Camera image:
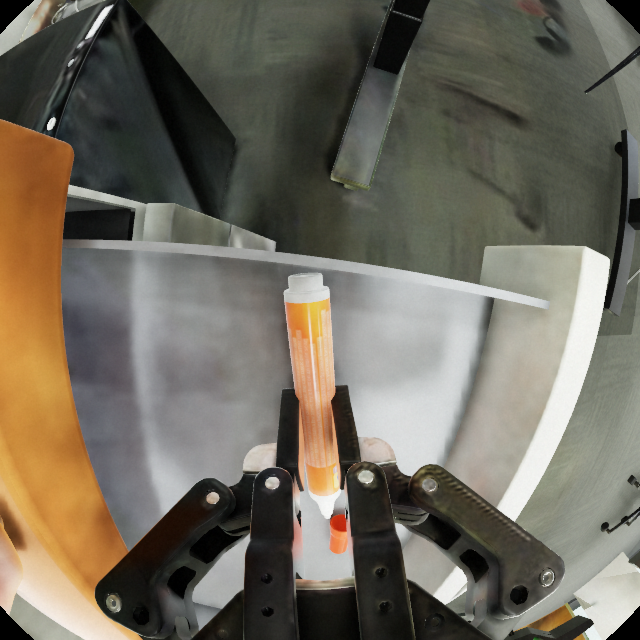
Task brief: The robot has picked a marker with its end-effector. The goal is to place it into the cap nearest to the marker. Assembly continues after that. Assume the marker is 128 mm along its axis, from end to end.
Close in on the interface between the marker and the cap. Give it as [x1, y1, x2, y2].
[270, 470, 370, 570]
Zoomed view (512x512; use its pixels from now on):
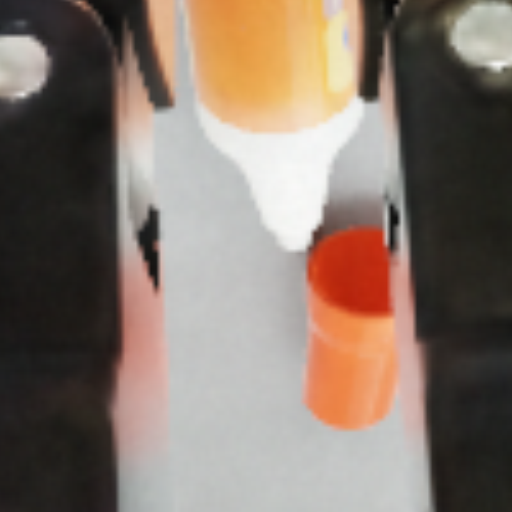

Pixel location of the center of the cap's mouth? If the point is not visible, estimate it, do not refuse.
(370, 271)

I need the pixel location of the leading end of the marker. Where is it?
(294, 241)

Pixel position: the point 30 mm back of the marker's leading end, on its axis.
(276, 63)

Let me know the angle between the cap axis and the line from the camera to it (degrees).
39°

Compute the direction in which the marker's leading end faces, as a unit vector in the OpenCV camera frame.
[0.07, 0.96, 0.27]

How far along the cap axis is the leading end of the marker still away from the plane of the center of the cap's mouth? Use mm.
10.2 mm

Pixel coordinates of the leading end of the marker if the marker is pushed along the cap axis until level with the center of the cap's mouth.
(288, 296)

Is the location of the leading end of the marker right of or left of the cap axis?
Left

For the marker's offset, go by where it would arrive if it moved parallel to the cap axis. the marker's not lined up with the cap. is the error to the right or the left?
to the left

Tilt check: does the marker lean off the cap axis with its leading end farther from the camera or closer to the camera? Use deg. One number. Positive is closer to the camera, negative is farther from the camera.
-5

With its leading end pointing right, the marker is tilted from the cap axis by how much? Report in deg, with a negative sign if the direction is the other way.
7

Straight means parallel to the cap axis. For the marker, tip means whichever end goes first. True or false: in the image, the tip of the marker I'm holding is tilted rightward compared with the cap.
True

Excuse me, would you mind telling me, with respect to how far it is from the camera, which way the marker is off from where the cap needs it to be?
Too near the camera

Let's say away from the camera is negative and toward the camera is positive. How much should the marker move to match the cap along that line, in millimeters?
-5.2 mm

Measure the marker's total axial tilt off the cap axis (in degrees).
8°
